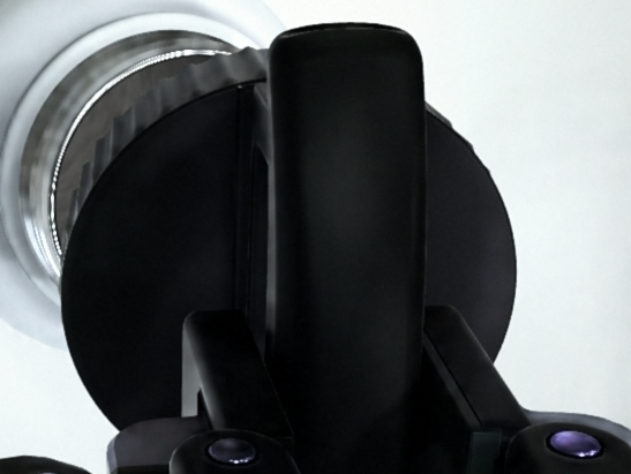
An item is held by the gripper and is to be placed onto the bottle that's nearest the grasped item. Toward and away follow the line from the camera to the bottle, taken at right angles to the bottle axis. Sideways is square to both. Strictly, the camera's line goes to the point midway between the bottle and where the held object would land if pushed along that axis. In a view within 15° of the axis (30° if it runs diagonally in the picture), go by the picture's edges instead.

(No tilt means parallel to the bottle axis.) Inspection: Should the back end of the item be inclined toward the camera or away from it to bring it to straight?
The back end should be inclined 11° away from the camera.

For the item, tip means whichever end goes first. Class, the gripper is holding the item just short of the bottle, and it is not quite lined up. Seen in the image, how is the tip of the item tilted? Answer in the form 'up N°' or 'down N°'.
up 14°

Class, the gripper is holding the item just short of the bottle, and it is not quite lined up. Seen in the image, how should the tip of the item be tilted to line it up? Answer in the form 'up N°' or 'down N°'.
down 14°
